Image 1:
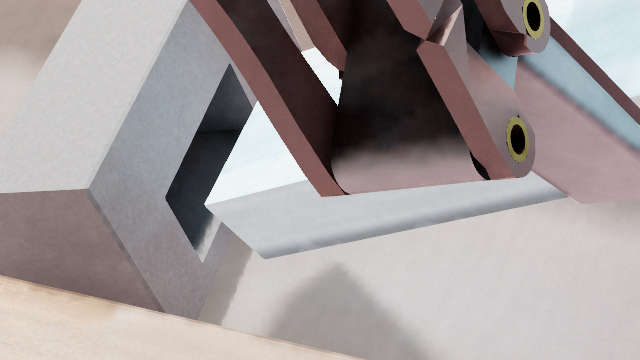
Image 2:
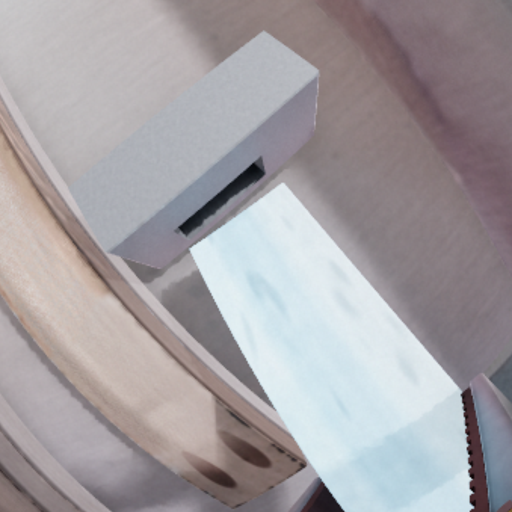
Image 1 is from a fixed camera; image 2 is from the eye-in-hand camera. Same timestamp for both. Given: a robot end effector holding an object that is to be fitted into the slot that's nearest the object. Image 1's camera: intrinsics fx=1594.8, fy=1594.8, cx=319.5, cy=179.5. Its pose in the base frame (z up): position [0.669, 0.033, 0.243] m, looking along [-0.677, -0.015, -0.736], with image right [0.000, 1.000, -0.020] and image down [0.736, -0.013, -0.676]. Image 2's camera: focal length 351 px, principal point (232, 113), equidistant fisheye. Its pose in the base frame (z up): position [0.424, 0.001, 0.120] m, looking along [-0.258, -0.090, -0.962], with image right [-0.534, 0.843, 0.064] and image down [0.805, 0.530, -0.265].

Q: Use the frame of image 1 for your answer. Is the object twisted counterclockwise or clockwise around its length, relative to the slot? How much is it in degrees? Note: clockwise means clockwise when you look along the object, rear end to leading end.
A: Counterclockwise, 4.0°
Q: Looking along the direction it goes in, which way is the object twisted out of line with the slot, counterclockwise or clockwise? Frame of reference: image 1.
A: It's twisted 4.0° counterclockwise out of line.
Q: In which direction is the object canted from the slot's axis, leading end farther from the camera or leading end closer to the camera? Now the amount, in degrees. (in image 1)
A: Farther, 20.2°
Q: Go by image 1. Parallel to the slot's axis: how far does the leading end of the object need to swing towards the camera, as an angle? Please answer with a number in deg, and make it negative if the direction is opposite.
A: 20.2
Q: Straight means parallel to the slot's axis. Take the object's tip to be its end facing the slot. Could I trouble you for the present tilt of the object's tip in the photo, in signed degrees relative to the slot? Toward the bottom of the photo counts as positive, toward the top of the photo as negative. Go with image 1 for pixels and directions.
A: +8.1°
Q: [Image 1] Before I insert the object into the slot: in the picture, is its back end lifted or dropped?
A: Lifted
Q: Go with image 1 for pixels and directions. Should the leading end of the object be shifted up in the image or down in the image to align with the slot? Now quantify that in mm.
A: 0 mm
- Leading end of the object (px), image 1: (271, 158)
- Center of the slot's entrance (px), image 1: (216, 160)
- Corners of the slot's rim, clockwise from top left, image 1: (229, 62), (262, 127), (202, 263), (164, 197)
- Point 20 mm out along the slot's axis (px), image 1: (294, 156)
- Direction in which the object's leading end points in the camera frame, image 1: [-0.68, 0.17, 0.72]
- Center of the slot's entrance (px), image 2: (223, 200)
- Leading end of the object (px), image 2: (245, 227)
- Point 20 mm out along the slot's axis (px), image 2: (256, 236)
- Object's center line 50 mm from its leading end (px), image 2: (317, 332)
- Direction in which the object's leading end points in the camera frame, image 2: [-0.43, -0.49, 0.76]
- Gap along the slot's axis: 14 mm
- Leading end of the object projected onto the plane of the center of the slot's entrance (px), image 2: (222, 201)
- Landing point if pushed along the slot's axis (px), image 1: (215, 161)
